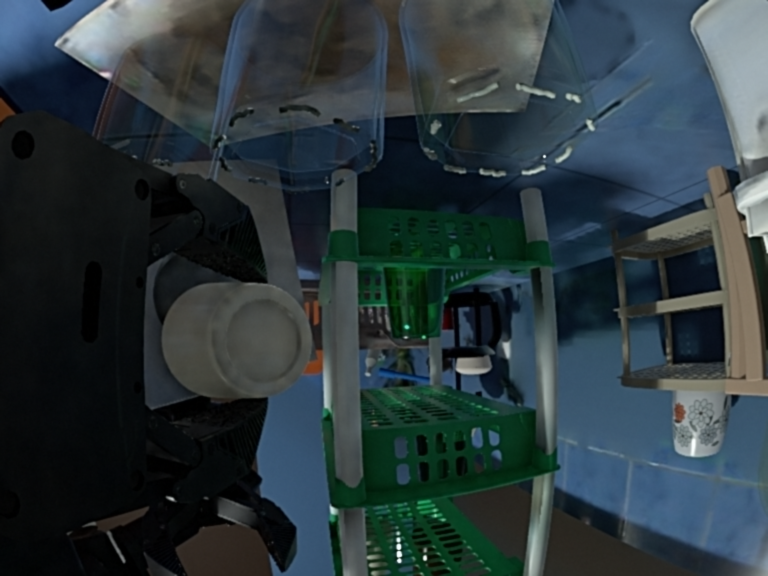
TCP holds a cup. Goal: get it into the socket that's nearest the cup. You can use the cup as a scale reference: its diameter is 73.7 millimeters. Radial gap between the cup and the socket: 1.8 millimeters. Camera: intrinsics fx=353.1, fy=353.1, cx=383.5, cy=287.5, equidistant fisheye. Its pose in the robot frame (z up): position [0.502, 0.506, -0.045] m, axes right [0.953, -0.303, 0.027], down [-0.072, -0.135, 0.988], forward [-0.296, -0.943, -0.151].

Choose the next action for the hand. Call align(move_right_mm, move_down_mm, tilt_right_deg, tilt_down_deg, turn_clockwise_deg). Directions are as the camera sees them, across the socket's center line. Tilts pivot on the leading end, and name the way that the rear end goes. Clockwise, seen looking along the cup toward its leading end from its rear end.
align(-5.8, -31.2, -4, 0, 0)

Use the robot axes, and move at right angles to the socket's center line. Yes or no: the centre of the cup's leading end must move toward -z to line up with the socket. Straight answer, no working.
Yes

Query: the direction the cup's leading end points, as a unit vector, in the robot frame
[-0.87, -0.50, 0.00]

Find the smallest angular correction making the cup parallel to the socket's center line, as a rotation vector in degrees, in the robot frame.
[0, 0, 4]
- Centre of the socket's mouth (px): (208, 293)
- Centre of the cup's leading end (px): (216, 340)
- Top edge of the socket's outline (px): (214, 237)
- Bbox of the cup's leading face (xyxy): [161, 283, 267, 397]
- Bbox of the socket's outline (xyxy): [153, 237, 261, 350]
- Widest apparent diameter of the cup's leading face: 114 px
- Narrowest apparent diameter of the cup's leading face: 105 px
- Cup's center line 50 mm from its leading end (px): (241, 340)
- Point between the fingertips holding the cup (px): (263, 340)
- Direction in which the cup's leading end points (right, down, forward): [-0.67, 0.13, 0.73]
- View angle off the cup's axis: 15°
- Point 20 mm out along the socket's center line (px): (214, 289)

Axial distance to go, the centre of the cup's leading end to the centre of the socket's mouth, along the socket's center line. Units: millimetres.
Hard to tell when looking along the axis: probably 0 to 12 mm. A side view would settle it.
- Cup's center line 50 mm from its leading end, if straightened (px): (235, 340)
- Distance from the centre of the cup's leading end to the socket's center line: 32 mm
